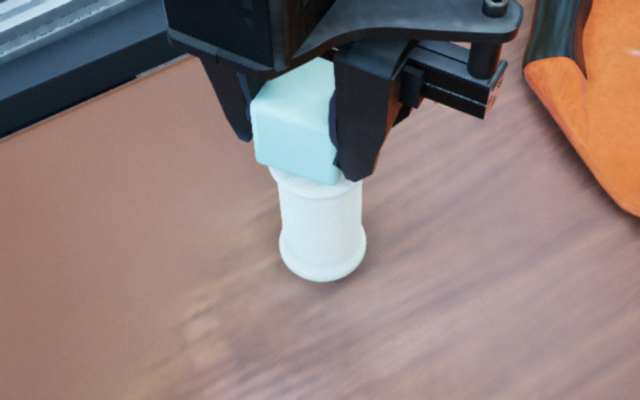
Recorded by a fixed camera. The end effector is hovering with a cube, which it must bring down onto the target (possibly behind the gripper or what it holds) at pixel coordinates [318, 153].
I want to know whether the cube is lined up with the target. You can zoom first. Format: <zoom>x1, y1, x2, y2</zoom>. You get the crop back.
<zoom>230, 90, 420, 280</zoom>
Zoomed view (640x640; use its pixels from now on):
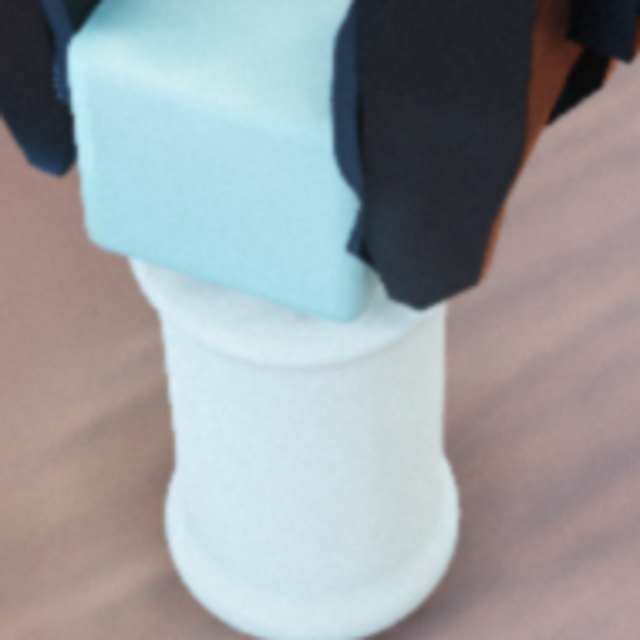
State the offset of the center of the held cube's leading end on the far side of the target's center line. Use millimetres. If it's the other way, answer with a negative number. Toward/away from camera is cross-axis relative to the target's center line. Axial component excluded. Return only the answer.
2
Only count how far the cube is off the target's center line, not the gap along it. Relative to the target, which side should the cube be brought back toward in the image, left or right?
Right
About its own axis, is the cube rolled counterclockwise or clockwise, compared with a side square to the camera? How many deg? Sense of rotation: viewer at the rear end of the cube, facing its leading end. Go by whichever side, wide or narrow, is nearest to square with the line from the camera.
clockwise, 24 deg
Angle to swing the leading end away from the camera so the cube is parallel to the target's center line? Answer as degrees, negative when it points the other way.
1
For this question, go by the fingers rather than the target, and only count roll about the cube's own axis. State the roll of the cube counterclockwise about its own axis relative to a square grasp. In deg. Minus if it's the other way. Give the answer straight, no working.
6
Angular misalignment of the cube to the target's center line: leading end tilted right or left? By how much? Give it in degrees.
left, 1 deg
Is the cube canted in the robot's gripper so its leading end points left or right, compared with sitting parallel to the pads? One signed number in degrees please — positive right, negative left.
0
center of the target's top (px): x=299, y=214
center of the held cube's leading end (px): x=275, y=186
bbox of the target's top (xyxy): [124, 81, 473, 357]
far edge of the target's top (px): x=292, y=80
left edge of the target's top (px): x=123, y=222
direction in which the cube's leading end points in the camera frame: [0.01, 0.58, 0.81]
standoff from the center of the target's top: 2 mm
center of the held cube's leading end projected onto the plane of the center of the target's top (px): x=275, y=200
